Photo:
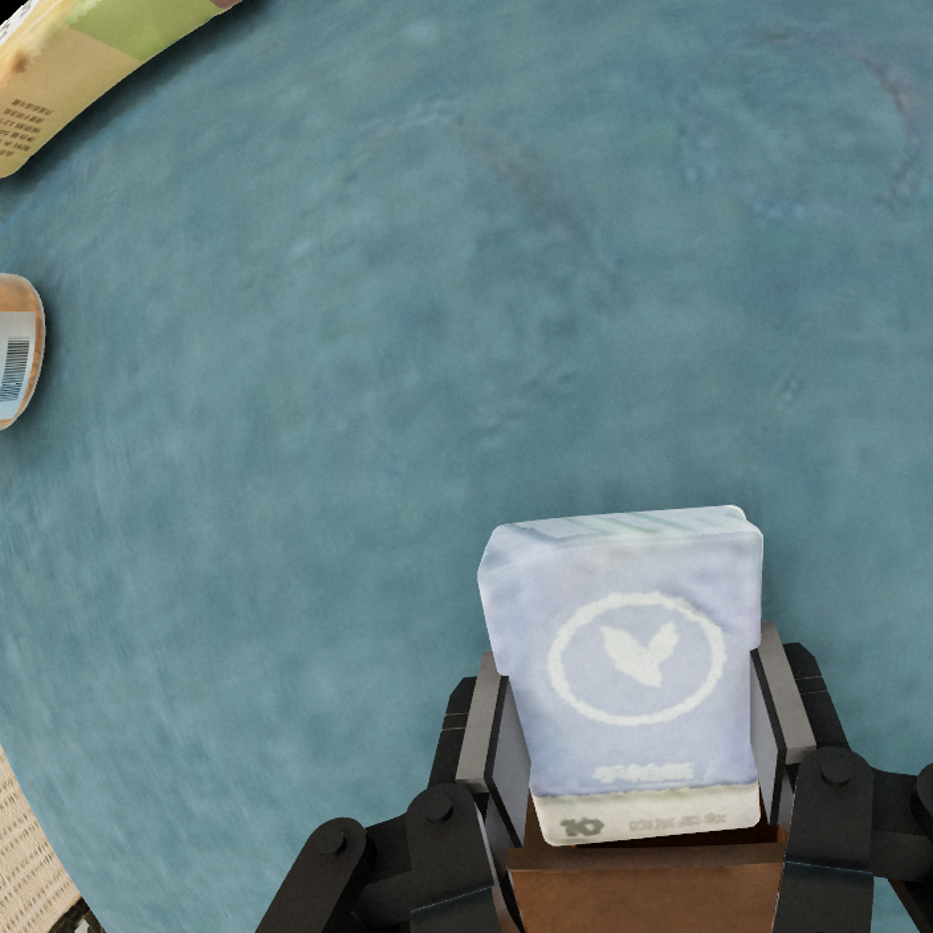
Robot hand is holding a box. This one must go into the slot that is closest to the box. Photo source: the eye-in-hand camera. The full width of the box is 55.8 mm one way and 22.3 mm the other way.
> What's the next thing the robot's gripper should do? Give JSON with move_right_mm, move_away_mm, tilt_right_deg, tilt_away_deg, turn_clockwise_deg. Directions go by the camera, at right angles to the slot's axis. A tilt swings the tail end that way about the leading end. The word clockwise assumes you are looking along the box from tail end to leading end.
{"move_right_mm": 7.6, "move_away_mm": 3.4, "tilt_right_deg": 3, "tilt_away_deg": 9, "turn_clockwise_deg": 2}
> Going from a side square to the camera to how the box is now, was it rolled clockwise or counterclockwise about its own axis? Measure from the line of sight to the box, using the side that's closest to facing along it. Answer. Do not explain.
Clockwise
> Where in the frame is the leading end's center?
[648, 812]
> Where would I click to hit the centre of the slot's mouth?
[677, 815]
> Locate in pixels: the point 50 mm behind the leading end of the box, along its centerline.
[627, 640]
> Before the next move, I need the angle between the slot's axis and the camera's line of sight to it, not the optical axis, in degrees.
53.6°
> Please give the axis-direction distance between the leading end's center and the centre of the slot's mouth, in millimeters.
4 mm
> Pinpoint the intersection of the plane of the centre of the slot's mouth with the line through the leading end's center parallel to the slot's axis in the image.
[648, 824]
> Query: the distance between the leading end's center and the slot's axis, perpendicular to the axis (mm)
8 mm
